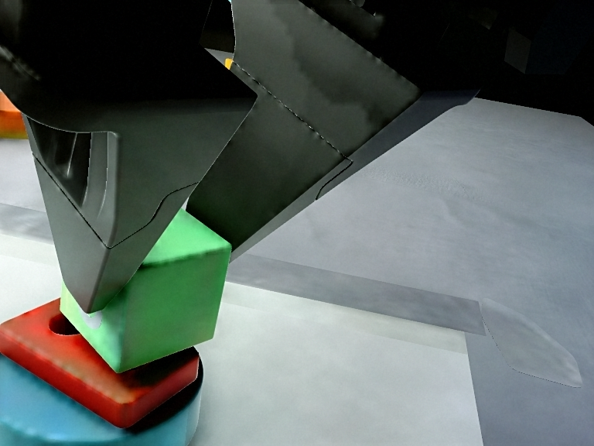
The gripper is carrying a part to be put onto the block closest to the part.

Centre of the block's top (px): (99, 338)
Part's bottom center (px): (137, 325)
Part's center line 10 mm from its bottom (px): (142, 291)
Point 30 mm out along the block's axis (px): (103, 224)
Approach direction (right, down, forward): [-0.15, 0.92, 0.37]
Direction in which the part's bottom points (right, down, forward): [-0.22, 0.88, 0.41]
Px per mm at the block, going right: 4.4
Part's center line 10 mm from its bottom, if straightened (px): (139, 289)
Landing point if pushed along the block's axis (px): (136, 335)
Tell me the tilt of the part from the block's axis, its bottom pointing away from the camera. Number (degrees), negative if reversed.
+4
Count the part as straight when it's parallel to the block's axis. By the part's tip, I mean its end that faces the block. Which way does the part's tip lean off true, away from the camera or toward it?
Away
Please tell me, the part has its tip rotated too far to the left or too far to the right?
Too far to the left.
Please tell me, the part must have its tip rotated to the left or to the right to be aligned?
To the right.
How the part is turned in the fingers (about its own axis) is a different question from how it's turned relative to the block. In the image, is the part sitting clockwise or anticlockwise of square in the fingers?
clockwise
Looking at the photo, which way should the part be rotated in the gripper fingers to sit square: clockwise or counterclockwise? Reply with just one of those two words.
counterclockwise
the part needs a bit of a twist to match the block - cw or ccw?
ccw
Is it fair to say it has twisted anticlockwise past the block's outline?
No
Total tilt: 5 degrees
